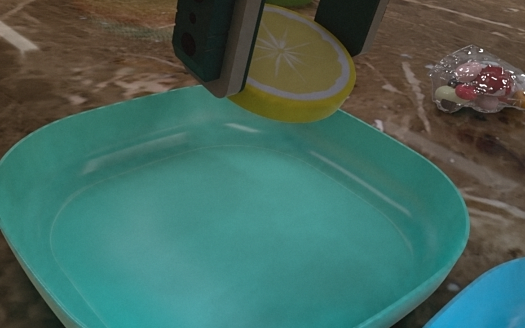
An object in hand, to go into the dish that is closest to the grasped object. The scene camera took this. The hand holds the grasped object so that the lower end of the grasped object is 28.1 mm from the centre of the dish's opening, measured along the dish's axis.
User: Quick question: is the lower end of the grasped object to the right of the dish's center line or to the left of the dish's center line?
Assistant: right
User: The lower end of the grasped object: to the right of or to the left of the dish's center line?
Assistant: right
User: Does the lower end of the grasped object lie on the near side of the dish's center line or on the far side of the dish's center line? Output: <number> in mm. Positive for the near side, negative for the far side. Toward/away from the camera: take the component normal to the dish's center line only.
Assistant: -25.2
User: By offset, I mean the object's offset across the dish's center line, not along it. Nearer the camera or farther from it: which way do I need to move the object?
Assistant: Nearer the camera.
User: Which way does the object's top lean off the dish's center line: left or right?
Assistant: right
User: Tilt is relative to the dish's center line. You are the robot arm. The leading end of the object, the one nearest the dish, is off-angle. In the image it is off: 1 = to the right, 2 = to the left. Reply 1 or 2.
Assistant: 2
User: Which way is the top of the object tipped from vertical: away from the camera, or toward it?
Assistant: toward
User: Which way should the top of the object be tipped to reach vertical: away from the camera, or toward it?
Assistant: away
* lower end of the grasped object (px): (273, 70)
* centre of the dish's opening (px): (235, 181)
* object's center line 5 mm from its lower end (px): (278, 58)
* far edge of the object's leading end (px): (279, 28)
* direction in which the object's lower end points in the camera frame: [-0.31, 0.68, 0.66]
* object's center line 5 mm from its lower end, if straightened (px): (274, 55)
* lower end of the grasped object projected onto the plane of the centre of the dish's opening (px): (266, 143)
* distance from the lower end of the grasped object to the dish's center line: 26.8 mm
